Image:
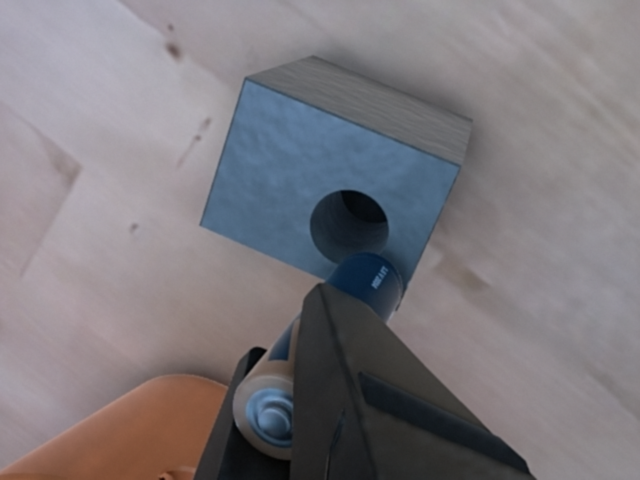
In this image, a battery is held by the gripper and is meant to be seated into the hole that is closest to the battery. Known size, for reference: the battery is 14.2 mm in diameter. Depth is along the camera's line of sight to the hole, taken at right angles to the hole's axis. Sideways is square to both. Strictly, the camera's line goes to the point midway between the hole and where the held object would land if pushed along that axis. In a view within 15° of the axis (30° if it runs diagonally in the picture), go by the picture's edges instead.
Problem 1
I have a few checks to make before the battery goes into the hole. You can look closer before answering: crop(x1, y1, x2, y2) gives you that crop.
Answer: crop(200, 110, 520, 430)
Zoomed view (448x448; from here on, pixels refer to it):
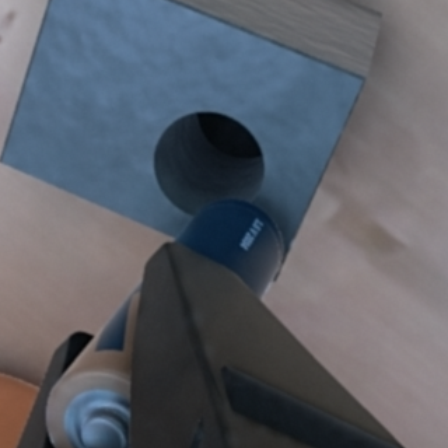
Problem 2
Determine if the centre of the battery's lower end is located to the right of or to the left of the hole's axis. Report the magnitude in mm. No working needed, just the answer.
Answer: Right, 8.7 mm
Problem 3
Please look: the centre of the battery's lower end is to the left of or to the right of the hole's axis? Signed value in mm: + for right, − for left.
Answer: 8.7
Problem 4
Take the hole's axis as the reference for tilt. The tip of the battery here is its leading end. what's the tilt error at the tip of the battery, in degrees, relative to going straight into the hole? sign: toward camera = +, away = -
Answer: +4°
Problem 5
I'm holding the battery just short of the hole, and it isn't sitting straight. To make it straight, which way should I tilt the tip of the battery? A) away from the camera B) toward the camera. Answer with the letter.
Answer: A
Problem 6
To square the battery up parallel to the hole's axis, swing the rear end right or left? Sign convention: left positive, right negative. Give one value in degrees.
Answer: -4
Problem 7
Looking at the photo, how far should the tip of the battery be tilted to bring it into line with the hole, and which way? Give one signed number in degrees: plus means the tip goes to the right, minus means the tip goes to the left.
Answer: -4°
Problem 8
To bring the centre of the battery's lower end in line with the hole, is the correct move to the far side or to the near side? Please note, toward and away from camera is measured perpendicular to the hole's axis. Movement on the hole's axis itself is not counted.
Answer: Near side
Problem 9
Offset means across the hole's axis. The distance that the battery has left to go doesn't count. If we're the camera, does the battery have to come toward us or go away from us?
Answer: toward us
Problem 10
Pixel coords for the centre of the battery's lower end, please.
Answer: (235, 243)
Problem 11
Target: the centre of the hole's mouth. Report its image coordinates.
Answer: (208, 166)
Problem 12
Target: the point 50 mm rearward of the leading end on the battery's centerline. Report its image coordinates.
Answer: (104, 438)
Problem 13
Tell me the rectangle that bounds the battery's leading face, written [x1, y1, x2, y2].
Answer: [188, 196, 284, 288]
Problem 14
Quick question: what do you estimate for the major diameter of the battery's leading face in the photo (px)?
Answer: 100 px
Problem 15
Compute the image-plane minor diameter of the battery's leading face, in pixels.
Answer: 87 px
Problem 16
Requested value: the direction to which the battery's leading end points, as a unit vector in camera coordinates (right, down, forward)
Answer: [0.32, -0.33, 0.89]
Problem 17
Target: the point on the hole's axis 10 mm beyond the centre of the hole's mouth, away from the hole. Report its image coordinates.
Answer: (193, 188)
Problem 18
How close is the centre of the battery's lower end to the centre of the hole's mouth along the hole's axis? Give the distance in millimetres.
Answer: 1.3 mm
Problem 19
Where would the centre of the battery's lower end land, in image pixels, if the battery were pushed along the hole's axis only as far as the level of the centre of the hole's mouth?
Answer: (237, 240)
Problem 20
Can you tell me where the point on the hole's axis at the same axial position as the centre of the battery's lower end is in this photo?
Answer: (206, 169)
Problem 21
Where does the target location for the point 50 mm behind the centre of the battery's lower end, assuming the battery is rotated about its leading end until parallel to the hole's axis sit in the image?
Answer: (147, 432)
